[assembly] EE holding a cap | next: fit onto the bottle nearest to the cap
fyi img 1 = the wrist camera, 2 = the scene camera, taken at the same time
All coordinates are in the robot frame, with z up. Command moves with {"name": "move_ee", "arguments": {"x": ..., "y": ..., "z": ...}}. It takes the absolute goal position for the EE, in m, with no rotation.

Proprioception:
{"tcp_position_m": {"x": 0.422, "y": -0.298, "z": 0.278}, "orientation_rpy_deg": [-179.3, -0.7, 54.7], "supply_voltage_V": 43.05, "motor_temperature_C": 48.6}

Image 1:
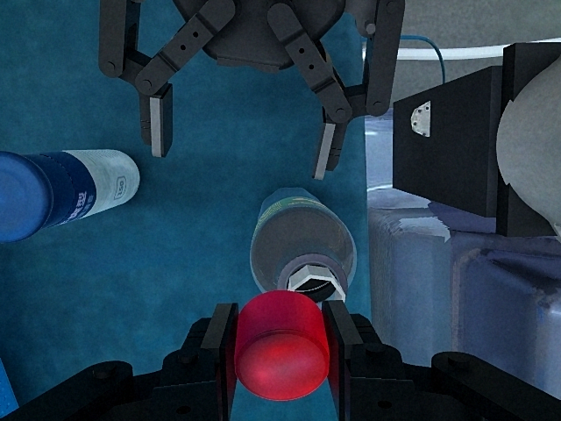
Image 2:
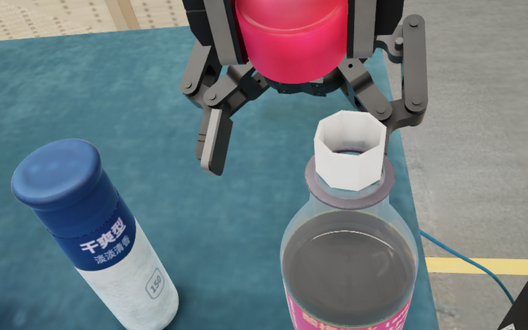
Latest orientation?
[-179.3, -0.7, 54.7]
